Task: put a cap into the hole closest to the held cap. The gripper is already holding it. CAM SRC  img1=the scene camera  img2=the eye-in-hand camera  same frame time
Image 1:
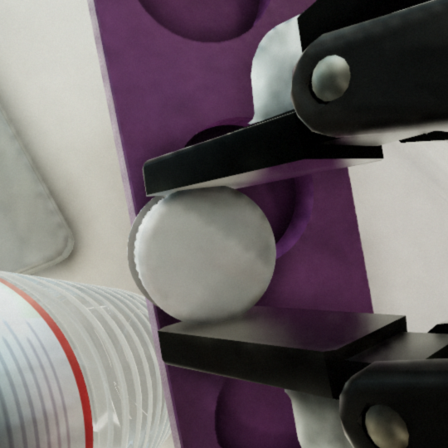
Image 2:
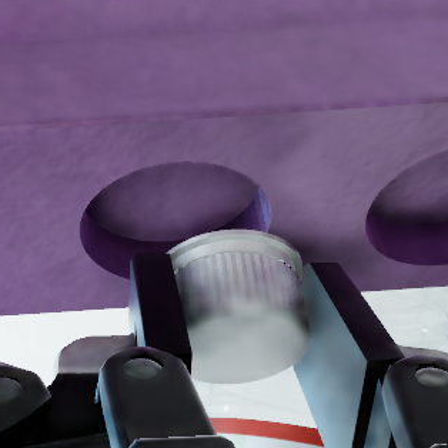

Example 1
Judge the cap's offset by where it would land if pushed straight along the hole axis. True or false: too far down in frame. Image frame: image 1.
True
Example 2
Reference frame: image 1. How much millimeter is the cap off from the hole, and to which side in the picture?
11.6 mm to the left
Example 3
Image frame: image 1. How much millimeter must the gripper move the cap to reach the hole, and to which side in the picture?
11.6 mm to the right
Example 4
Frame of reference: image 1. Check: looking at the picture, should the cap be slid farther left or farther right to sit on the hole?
Farther right
